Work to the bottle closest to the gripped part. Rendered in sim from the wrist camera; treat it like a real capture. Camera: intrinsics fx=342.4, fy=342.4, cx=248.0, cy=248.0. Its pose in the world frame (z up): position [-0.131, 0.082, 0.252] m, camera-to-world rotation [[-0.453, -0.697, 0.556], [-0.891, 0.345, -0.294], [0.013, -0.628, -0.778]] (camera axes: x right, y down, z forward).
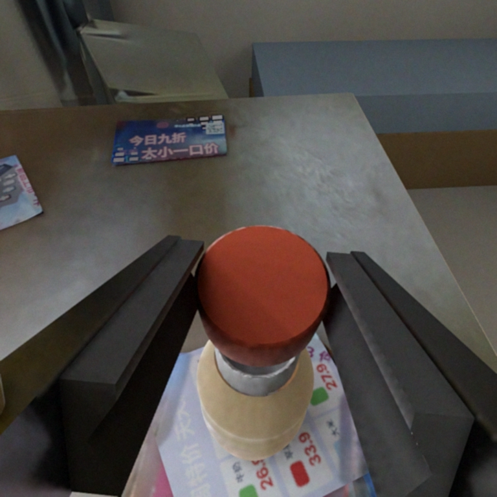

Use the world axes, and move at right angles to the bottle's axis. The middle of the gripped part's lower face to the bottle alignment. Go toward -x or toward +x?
+x
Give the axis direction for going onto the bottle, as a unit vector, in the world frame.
[0.00, 0.00, -1.00]
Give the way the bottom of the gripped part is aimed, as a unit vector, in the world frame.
[0.12, -0.07, -0.99]
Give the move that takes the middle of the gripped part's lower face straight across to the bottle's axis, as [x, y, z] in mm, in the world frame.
[1.6, -1.3, 0.0]
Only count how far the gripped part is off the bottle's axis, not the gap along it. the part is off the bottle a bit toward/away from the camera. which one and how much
toward, 2 mm
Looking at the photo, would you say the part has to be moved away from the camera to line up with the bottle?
Yes
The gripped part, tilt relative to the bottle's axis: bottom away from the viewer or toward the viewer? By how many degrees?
away, 8°
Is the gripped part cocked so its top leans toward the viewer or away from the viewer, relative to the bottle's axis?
toward
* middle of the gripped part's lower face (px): x=259, y=305
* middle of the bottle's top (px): x=258, y=335
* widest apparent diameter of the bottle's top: 89 px
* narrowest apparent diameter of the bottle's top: 83 px
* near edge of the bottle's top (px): x=254, y=380
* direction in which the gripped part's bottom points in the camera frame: [-0.01, 0.52, 0.85]
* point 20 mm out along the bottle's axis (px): x=260, y=311
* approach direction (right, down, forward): [-0.01, 0.63, 0.78]
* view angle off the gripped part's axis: 22°
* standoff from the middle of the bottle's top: 28 mm
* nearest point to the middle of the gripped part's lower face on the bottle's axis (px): x=261, y=300
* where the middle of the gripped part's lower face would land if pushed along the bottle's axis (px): x=257, y=340
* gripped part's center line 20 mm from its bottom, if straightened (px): x=262, y=271
